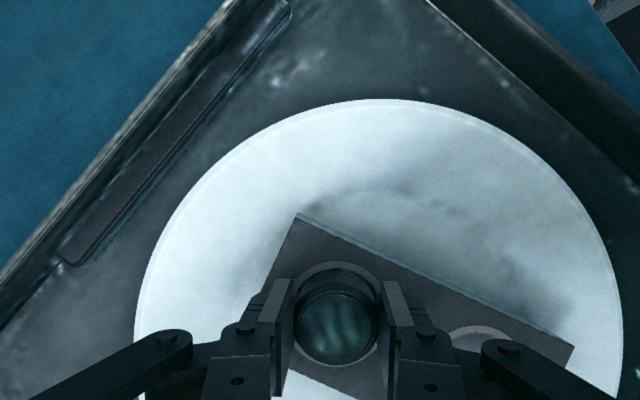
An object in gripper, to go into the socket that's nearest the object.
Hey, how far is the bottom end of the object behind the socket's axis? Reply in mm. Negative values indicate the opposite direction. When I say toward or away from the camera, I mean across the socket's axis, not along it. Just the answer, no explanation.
-3.2
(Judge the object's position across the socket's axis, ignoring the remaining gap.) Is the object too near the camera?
Yes
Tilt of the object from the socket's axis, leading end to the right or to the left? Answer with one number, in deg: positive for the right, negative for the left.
6
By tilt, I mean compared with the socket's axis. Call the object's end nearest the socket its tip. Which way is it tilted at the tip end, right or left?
right
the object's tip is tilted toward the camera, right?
yes
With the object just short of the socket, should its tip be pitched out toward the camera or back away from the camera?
Back away from the camera
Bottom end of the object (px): [336, 308]
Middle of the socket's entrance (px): [336, 314]
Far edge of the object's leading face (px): [344, 343]
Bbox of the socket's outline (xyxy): [290, 268, 382, 359]
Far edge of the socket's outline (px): [346, 358]
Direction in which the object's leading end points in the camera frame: [0.05, -0.17, 0.98]
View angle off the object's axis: 24°
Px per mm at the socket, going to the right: 2.7
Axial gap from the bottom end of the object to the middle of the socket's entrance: 3.5 mm
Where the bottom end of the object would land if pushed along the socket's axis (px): [335, 305]
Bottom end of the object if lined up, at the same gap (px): [337, 316]
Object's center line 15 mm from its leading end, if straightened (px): [338, 320]
